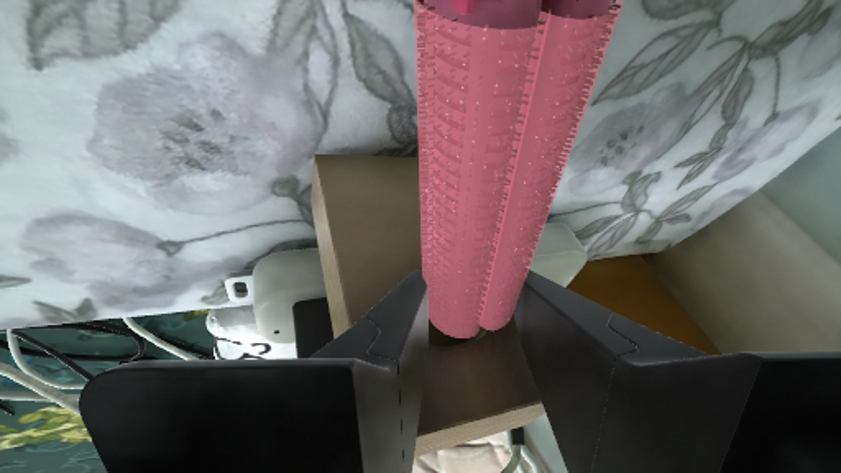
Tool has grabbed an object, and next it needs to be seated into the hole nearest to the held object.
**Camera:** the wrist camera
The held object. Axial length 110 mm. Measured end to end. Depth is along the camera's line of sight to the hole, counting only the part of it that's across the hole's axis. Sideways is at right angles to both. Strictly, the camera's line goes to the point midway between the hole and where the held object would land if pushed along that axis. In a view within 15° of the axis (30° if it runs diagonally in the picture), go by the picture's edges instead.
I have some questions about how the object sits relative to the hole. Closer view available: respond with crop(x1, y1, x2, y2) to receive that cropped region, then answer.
crop(401, 0, 841, 440)
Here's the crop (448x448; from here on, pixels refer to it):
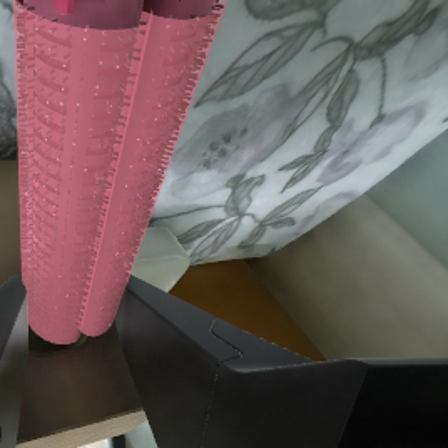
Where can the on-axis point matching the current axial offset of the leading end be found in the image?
x=51, y=300
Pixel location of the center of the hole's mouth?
x=45, y=311
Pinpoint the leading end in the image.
x=68, y=304
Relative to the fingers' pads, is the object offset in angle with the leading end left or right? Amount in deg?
0.3° left
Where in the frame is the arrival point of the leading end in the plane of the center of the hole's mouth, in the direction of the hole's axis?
x=61, y=315
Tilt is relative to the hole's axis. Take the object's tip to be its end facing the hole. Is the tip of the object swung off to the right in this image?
Yes.
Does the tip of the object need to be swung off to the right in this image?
No.
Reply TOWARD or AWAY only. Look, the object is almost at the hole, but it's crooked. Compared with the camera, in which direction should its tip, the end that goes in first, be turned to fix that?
TOWARD
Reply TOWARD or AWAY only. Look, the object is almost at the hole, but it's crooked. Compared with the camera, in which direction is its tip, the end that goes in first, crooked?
AWAY
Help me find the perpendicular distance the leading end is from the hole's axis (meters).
0.0053
